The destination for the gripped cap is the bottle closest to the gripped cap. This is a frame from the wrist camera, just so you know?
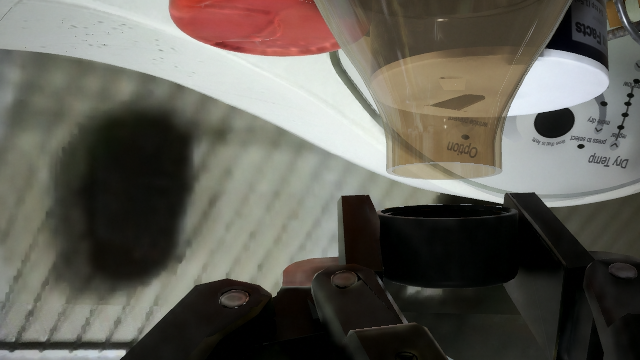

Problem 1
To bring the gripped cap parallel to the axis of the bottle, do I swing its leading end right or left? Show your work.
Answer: Leading end at (445, 210)
10 mm back along its center line: (446, 257)
If it were straight, that would be at (444, 258)
The difference has a component of 1.4 px right
At about 4.8 px/mm, that's 1.4 / 4.8 = 0.3 mm
Its rear end leans asin(0.3 / 10) = 2° that way, so its leading end points left
Answer: Right
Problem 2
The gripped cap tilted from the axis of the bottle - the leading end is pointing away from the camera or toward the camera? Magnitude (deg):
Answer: Toward, 12°
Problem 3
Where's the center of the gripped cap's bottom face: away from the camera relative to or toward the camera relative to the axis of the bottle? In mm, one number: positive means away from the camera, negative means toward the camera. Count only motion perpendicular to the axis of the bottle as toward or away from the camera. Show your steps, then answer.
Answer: Leading end at (445, 210), bottle at (443, 172)
Gap along the axis ≈ 10.0 mm
Pushed straight on, it lands at (445, 164)
Its miss has a component of 7.9 px toward the camera
Scale that way ≈ 0.72 px/mm
Offset = 7.9 / 0.72 = 11.0 mm
Answer: -11.0
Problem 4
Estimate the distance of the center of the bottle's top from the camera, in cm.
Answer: 17.2 cm
